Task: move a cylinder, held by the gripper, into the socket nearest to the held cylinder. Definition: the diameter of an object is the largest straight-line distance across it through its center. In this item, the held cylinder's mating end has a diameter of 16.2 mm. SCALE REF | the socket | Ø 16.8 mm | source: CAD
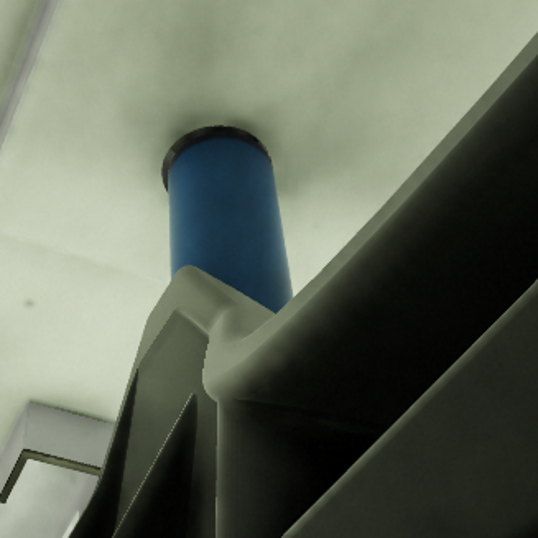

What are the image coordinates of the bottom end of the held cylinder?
(220, 174)

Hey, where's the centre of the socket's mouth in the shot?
(217, 172)

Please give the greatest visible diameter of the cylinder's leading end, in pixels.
105 px

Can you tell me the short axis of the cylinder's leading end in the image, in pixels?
85 px

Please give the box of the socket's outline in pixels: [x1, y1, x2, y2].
[162, 127, 270, 215]

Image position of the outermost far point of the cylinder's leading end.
(224, 215)

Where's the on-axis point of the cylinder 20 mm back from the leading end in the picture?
(227, 258)

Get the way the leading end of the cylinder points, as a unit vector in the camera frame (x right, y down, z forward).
[-0.01, -0.58, 0.81]

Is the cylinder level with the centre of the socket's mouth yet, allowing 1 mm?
Yes

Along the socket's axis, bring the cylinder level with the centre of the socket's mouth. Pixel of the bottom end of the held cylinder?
(220, 172)

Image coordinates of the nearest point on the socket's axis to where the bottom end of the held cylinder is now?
(217, 174)

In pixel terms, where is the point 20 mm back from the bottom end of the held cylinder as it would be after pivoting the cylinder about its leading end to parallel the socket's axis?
(228, 258)

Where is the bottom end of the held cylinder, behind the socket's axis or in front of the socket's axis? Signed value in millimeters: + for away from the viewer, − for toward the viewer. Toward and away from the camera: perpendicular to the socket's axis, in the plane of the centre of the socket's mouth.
0.0

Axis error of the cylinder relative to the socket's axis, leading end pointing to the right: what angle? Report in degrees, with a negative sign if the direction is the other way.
0
